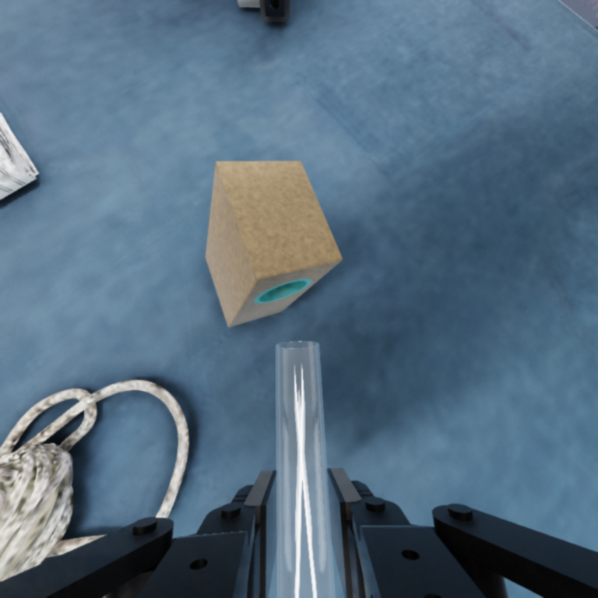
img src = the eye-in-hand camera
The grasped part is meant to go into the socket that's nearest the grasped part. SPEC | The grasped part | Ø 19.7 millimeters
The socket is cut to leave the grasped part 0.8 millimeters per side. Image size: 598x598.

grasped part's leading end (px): (297, 344)
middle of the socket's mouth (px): (283, 291)
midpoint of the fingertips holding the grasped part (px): (303, 506)
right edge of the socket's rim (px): (306, 283)
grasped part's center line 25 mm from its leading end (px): (299, 404)
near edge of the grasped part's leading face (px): (296, 340)
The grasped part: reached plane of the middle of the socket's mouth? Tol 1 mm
no
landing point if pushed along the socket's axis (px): (280, 299)
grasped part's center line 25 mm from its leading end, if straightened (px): (317, 399)
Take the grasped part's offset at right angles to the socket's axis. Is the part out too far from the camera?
Yes
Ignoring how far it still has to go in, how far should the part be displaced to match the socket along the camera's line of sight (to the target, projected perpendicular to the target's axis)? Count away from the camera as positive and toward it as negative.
-13 mm
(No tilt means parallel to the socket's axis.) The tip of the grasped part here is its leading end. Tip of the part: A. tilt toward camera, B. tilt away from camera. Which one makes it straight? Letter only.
A
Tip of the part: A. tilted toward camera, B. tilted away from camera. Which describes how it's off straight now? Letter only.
B
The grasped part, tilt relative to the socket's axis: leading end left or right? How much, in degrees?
18 degrees right
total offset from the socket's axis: 13 mm
